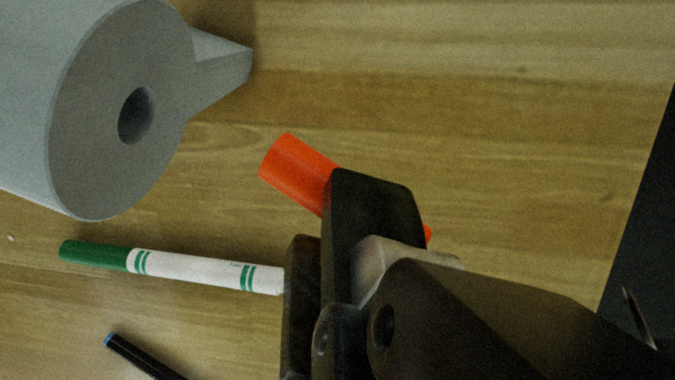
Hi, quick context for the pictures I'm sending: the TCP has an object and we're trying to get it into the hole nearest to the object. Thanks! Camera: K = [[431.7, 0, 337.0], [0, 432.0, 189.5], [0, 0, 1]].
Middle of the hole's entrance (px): [137, 116]
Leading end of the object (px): [273, 154]
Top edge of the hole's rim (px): [148, 87]
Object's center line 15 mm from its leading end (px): [319, 185]
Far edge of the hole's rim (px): [152, 121]
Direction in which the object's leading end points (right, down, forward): [-0.83, -0.55, 0.05]
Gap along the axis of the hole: 40 mm
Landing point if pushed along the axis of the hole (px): [137, 103]

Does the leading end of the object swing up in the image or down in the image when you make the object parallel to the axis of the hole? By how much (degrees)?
Down, 13°

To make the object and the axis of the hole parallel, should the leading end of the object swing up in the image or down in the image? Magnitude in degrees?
Down, 13°

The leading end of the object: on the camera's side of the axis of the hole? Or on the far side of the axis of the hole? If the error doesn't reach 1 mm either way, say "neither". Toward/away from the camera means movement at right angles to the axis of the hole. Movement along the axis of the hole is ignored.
Camera's side

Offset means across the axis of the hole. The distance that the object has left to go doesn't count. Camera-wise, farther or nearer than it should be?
Nearer
